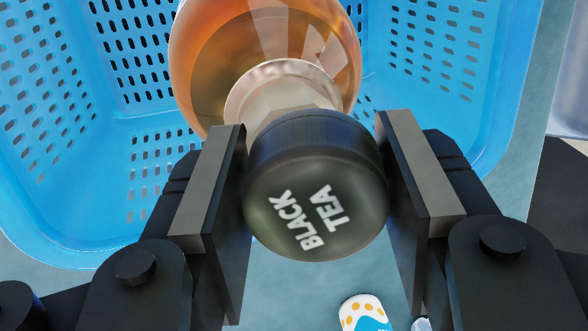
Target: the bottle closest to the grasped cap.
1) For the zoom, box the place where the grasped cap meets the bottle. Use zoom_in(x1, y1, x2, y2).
zoom_in(170, 50, 380, 260)
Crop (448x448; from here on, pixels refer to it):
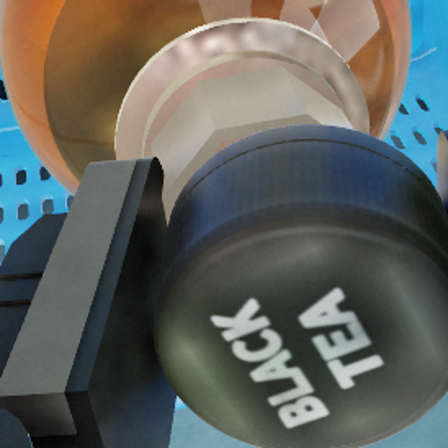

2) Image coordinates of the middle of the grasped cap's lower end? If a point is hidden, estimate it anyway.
(307, 250)

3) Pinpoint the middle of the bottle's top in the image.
(271, 217)

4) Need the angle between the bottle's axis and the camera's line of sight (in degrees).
33°

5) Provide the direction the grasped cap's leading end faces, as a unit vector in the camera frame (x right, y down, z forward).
[0.02, -0.56, 0.83]

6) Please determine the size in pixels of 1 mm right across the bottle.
9.2

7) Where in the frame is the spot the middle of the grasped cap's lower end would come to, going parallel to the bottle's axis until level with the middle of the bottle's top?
(299, 231)

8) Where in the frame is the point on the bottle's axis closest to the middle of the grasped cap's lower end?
(278, 236)

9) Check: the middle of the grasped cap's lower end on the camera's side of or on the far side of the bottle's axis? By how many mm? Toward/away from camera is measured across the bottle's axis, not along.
far side, 3.0 mm

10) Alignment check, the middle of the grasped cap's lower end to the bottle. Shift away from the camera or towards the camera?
towards

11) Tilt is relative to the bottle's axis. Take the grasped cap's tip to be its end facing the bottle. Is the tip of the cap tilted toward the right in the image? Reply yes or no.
yes

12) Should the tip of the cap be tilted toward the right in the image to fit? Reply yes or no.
no
